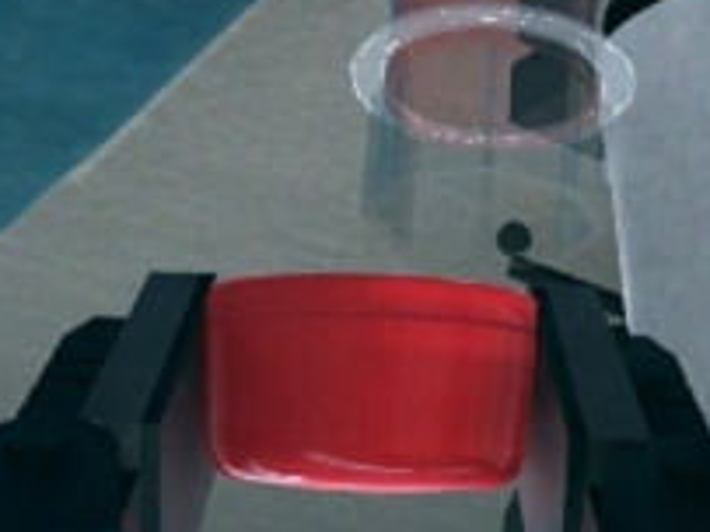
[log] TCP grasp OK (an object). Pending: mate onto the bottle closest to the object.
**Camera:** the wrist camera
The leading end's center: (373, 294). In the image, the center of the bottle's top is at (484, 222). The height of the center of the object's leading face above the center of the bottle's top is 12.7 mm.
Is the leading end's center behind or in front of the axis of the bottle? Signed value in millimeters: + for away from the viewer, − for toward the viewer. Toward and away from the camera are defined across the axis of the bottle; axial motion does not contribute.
-9
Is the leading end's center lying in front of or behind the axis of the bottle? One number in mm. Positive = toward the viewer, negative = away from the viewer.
9
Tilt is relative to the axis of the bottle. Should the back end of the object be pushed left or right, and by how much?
Left, 2.8°
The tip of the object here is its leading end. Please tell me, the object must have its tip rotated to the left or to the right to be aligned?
To the right.
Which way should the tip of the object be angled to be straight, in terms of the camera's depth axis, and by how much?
Away from the camera, 15.4°
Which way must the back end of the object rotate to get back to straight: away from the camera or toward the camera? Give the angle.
Toward the camera, 15.4°
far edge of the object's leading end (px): (374, 312)
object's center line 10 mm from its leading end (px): (369, 399)
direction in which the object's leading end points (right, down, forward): [0.03, -0.96, 0.27]
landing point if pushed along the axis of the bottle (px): (384, 177)
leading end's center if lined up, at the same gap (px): (477, 335)
